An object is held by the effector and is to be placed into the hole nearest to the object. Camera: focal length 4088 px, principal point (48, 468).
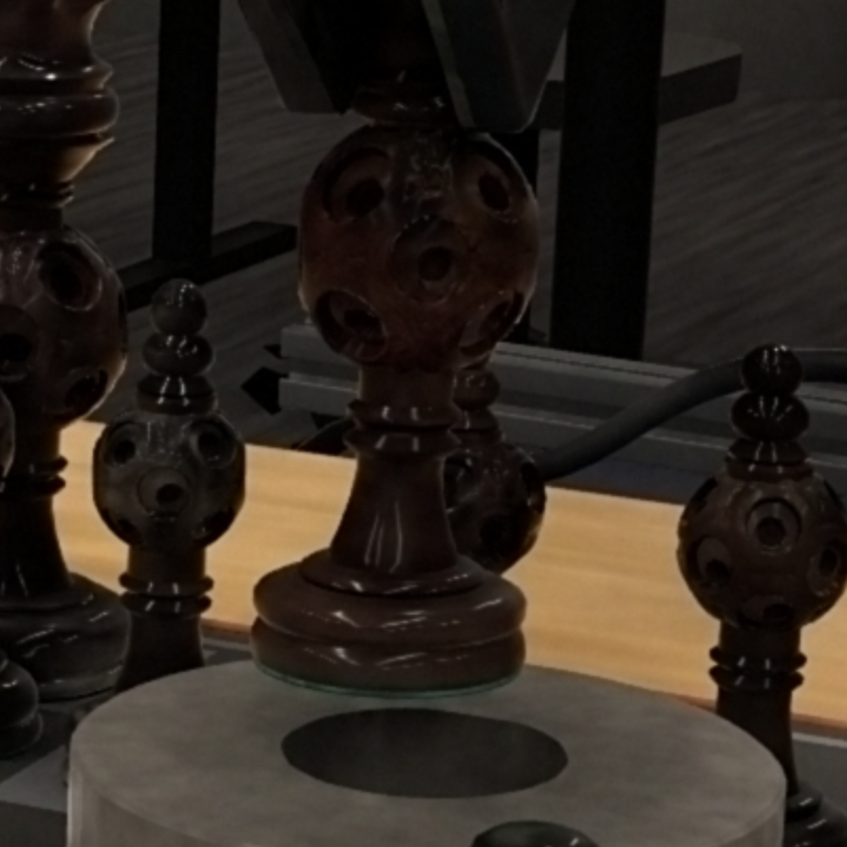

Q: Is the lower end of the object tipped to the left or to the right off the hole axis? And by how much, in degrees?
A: Left, 1°
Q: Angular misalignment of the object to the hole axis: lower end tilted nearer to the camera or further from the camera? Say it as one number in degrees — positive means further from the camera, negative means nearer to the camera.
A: -4
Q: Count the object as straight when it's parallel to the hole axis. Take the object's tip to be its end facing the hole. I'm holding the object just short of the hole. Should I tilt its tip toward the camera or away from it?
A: Away from the camera.
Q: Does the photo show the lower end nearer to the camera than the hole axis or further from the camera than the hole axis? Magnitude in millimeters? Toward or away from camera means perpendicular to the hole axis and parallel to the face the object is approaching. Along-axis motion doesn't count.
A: Further, 0.8 mm
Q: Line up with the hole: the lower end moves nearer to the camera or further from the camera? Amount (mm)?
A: Nearer, 0.8 mm
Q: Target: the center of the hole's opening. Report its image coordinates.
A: (426, 752)
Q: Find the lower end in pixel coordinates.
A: (384, 668)
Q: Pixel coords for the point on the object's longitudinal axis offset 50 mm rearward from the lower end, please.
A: (413, 220)
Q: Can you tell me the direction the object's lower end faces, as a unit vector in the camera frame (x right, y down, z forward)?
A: [-0.05, 0.98, 0.17]
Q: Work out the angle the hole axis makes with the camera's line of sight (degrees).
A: 72°
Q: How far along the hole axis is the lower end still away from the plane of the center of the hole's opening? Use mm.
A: 9.2 mm
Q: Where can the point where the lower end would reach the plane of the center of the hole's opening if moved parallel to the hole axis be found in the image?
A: (381, 747)
